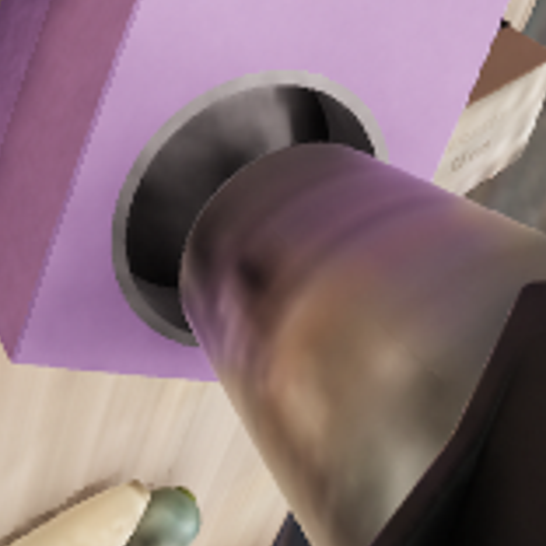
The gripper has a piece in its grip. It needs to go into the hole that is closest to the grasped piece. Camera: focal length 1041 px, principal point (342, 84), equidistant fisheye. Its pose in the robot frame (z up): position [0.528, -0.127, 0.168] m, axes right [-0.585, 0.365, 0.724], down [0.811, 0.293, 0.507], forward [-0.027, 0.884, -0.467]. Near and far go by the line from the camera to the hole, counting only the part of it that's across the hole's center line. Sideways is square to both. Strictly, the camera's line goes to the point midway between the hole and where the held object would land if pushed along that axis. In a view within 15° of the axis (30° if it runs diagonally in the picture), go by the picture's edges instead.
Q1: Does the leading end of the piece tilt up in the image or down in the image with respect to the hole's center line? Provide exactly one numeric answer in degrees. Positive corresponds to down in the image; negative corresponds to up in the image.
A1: 1
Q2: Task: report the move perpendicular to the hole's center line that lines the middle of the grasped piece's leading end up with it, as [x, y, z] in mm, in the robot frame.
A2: [-2.6, -8.1, -3.7]
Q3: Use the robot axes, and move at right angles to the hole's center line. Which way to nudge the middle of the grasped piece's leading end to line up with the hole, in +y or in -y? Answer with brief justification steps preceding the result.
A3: Move down in the image ≈ -0.8 mm, along [0.98, -0.18, -0.08]
Move away from the camera ≈ -9.3 mm, along [0.20, 0.89, 0.40]
y: -0.8 × -0.18 + -9.3 × 0.89 = -8.1 mm
Answer: -y
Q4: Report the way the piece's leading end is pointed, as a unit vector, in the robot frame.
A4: [0.02, 0.40, -0.92]
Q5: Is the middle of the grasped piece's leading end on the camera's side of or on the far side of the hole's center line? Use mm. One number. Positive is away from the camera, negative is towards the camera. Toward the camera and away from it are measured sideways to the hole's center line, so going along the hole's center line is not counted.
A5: 9.3
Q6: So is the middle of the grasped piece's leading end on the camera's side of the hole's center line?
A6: no
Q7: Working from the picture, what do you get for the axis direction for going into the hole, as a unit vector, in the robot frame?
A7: [0.00, 0.41, -0.91]
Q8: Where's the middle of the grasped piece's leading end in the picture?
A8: (287, 251)
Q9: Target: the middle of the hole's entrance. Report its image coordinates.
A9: (258, 217)
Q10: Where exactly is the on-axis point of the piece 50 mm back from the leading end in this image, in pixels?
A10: (429, 382)
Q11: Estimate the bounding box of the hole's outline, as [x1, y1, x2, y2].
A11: [125, 84, 378, 337]
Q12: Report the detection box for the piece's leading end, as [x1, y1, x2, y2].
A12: [177, 140, 387, 353]
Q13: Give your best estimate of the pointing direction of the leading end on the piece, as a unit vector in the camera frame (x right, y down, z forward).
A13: [-0.53, -0.34, 0.78]
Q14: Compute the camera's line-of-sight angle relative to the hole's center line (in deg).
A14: 39°
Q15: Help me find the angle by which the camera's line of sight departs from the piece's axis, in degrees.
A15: 42°
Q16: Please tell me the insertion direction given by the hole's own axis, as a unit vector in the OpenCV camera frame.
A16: [-0.51, -0.34, 0.79]
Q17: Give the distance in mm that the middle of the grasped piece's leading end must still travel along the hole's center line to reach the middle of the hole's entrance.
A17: 3.1 mm
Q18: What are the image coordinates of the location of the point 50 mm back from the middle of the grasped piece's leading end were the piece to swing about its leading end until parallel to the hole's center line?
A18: (425, 384)
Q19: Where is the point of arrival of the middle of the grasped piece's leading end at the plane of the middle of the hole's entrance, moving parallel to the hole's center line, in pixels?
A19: (280, 244)
